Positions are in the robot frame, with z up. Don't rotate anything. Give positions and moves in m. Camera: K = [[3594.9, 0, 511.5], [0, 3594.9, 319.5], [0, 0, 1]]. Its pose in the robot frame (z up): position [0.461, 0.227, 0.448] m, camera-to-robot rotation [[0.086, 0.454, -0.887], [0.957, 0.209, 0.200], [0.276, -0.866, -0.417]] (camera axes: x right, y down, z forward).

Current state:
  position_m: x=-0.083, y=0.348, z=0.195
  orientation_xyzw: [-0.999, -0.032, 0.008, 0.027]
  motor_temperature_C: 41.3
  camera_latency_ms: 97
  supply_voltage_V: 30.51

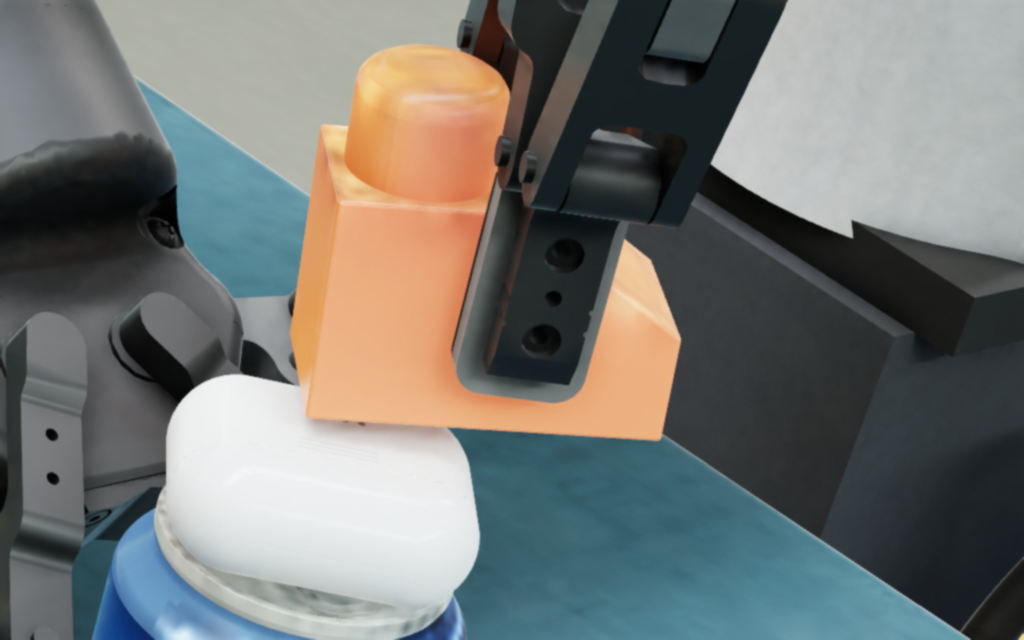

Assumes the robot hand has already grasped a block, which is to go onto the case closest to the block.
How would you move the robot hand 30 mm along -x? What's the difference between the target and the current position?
x=-0.030, y=0.000, z=0.000
